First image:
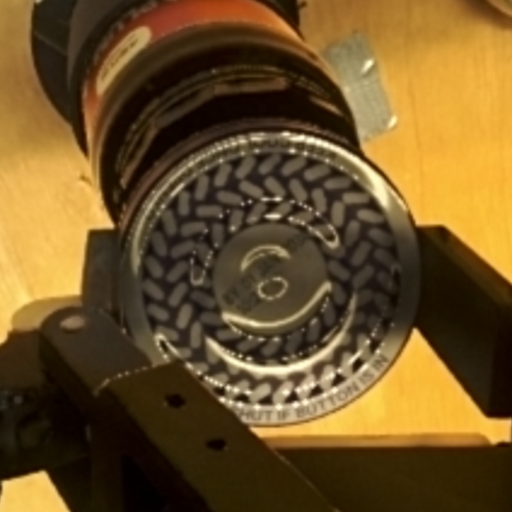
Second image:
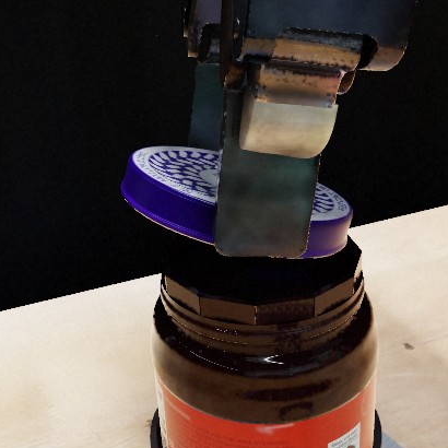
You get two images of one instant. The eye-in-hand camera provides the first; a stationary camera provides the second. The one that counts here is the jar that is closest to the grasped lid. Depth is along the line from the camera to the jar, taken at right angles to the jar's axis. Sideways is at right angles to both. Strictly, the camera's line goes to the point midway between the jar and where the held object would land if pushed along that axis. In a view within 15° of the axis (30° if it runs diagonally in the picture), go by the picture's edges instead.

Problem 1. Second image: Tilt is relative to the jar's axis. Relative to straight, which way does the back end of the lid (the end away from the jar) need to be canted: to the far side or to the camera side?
Camera side

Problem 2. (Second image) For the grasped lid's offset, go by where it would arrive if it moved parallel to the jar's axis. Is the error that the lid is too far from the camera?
No

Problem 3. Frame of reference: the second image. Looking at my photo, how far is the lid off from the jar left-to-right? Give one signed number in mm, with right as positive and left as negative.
-7 mm

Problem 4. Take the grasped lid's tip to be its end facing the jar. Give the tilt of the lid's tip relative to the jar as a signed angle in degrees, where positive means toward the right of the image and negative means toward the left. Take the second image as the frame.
-16°
